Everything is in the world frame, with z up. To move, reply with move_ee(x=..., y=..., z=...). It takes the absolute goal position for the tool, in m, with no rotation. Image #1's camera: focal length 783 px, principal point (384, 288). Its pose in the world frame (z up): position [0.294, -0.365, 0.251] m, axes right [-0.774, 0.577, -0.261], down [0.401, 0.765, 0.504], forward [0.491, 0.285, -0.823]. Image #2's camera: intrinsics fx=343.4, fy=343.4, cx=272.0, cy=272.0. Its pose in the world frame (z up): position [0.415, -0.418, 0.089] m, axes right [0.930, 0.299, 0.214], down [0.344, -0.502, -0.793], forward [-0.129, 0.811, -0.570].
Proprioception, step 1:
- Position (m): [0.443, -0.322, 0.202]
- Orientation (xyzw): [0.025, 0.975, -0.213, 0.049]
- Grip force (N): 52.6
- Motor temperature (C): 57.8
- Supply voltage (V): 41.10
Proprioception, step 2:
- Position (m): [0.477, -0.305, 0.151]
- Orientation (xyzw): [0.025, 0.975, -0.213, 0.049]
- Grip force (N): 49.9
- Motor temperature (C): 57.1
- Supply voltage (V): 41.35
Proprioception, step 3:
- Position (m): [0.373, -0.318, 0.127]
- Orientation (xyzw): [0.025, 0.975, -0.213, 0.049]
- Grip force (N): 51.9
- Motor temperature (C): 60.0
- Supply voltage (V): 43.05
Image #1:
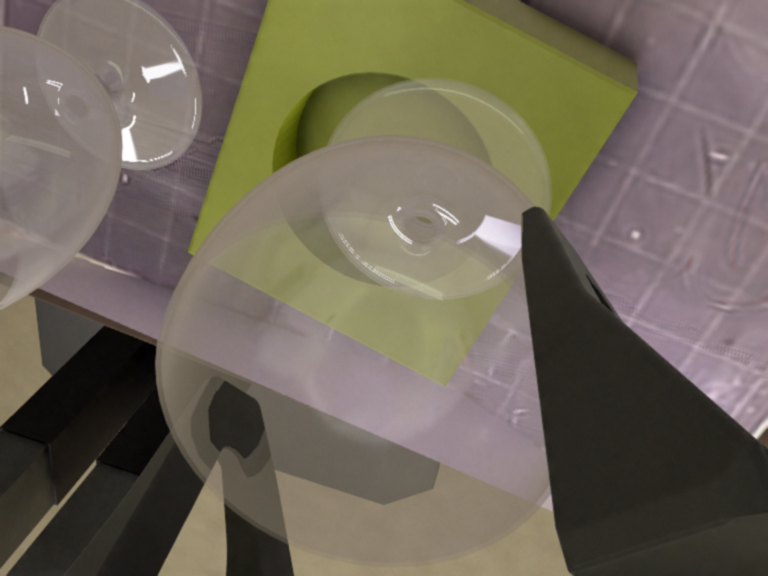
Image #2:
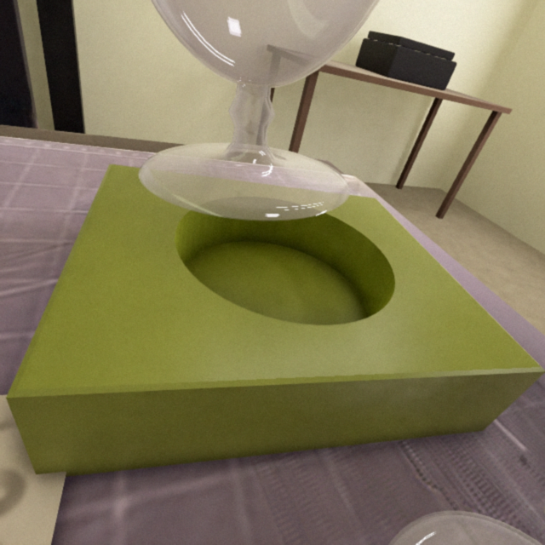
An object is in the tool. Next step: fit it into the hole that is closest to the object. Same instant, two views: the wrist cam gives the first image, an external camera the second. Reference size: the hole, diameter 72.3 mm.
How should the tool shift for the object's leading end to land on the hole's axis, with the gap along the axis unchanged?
move_ee(x=0.393, y=-0.325, z=0.127)
